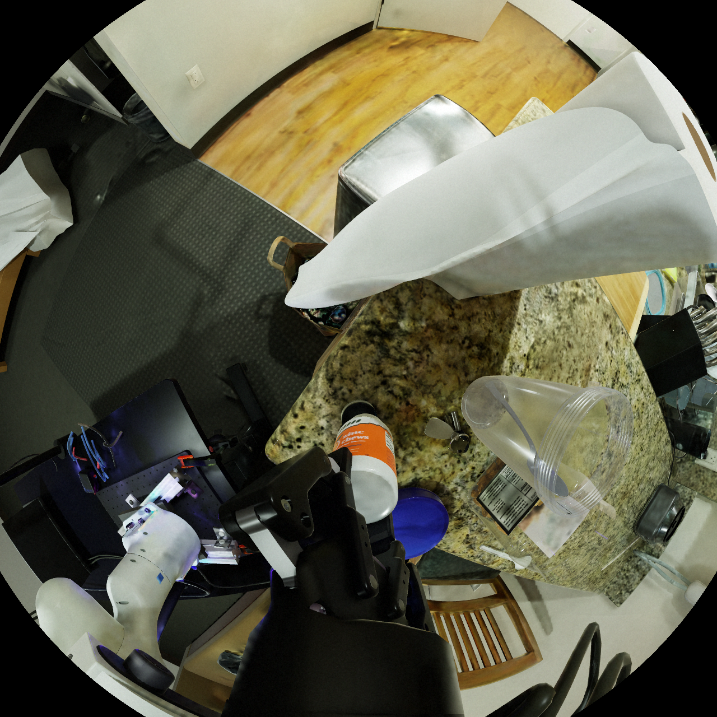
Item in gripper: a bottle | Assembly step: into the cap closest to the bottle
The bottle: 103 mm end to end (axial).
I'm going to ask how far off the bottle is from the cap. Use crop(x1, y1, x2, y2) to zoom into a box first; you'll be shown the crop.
crop(300, 340, 470, 510)
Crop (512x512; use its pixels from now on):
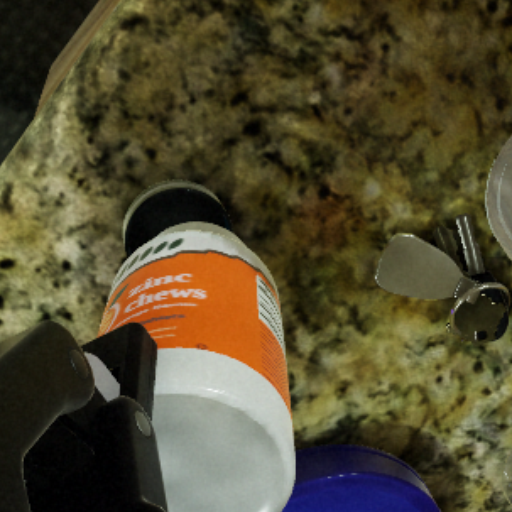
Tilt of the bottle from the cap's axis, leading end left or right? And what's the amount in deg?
Right, 11 degrees
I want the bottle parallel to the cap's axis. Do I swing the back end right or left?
Right
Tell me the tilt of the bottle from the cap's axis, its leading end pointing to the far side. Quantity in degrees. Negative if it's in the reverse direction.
-2
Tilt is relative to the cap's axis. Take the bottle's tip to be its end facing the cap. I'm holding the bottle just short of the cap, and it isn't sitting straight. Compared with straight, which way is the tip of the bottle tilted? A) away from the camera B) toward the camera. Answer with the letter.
B
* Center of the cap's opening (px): (179, 241)
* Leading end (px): (197, 274)
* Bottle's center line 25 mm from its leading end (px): (193, 311)
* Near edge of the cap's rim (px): (162, 194)
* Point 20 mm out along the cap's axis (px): (186, 259)
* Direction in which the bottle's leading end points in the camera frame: [0.06, -0.20, 0.98]
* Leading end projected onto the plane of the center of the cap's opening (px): (183, 239)
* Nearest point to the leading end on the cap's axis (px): (192, 276)
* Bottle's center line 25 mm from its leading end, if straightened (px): (208, 303)
